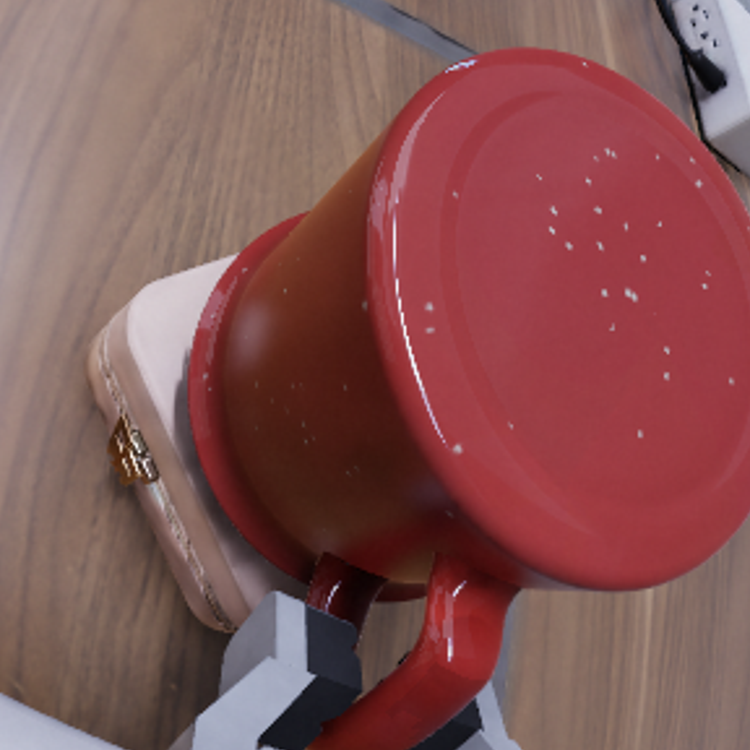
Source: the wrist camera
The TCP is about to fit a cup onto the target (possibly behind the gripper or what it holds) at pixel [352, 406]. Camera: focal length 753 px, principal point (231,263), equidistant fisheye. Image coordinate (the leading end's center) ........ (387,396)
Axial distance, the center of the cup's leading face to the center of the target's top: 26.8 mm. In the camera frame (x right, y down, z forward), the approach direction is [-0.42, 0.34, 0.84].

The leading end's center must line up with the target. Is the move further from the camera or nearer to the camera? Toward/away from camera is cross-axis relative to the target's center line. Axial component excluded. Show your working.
Leading end at (387,396), target at (352,406)
Gap along the axis ≈ 26.8 mm
Pushed straight on, it lands at (326,417)
Its miss has a component of 28.5 px nearer to the camera
Scale that way ≈ 3.17 px/mm
Offset = 28.5 / 3.17 = 9.0 mm
Answer: further

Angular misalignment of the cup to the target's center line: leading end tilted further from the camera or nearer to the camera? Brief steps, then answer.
If it were straight, the cup would be seen about 38° from end-on
It's seen about 28° from end-on
Its rear end leans 38 - 28 = 10° nearer to the camera, so its leading end points further from the camera
Answer: further
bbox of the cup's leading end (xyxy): [186, 208, 547, 601]
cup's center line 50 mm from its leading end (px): (514,344)
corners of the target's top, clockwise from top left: (138,306), (394,216), (516,478), (291,638)
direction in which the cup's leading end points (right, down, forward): [-0.26, 0.33, 0.91]
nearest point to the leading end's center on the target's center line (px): (414,384)
